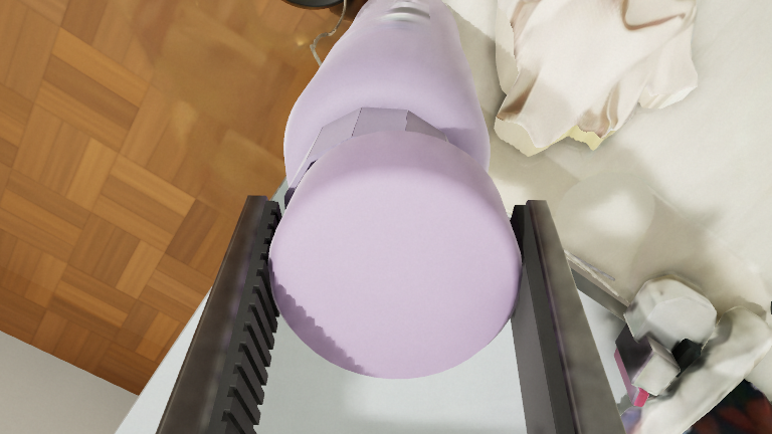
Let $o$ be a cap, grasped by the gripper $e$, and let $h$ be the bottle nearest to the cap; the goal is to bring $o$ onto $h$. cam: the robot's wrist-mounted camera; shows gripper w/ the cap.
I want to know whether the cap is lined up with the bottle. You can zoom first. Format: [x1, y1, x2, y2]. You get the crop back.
[220, 60, 580, 420]
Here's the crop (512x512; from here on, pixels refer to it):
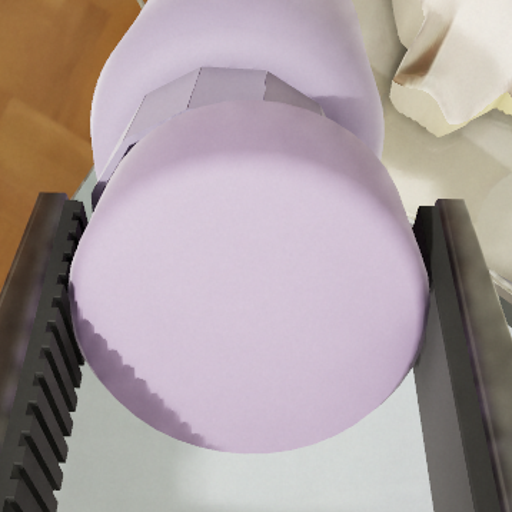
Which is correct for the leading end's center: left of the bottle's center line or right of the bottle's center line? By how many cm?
0.58 cm right
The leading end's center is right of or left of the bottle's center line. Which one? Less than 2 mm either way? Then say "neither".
Right
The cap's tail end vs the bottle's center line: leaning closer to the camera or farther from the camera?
Closer
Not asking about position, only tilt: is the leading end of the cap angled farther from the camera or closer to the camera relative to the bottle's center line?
Farther
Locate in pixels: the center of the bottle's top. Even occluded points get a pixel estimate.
x=220, y=232
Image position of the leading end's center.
x=251, y=244
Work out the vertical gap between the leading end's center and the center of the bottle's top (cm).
0.32
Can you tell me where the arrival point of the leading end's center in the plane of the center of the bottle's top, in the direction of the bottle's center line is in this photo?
x=251, y=235
